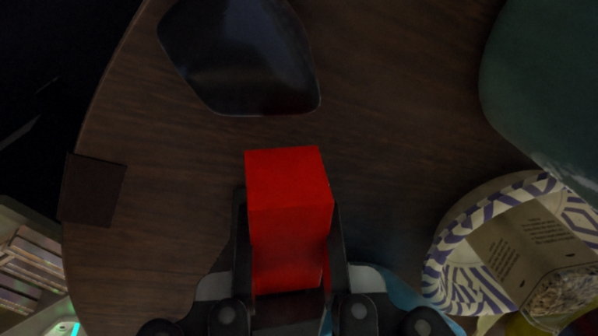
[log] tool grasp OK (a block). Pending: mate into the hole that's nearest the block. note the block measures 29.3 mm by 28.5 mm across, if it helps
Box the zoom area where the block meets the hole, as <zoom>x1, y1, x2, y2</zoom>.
<zoom>160, 76, 420, 336</zoom>
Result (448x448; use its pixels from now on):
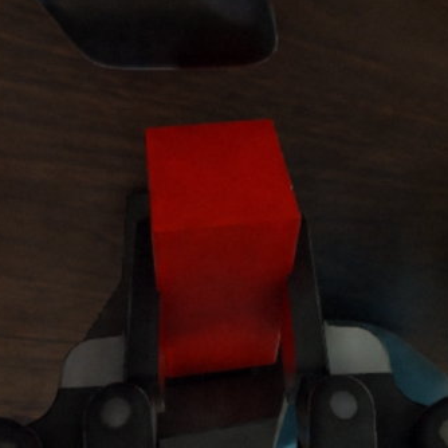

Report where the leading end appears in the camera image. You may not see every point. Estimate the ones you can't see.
[214, 321]

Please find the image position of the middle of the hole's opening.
[197, 332]

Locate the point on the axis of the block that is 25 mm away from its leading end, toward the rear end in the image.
[215, 267]

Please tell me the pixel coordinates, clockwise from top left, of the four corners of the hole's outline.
[139, 295], [239, 283], [261, 373], [147, 390]

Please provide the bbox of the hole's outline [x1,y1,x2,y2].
[139, 283, 261, 390]

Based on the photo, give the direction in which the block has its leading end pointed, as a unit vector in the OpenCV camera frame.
[-0.04, 0.71, 0.70]

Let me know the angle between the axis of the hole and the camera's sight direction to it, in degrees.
35

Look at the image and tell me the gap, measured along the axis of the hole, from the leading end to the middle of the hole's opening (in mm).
5

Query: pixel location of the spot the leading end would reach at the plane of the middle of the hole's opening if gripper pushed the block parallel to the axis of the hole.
[213, 332]

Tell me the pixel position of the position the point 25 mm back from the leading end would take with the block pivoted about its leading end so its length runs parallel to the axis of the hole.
[216, 258]

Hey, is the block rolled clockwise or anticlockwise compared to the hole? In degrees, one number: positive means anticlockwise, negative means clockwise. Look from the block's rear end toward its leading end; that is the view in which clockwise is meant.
-2

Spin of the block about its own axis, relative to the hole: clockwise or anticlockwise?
Clockwise

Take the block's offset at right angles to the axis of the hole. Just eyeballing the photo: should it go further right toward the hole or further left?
It should go further left.

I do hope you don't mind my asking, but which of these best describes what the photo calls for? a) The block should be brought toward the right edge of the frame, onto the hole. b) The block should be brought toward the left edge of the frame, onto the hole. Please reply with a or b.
b

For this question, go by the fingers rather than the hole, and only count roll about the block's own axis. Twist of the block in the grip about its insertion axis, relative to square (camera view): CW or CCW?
CCW

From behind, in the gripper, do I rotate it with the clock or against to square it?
with

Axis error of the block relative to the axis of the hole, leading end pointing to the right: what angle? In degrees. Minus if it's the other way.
+1

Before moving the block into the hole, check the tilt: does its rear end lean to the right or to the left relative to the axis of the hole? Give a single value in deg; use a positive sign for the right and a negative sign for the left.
-1

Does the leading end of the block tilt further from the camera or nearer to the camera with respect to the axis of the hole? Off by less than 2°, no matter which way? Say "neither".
Further
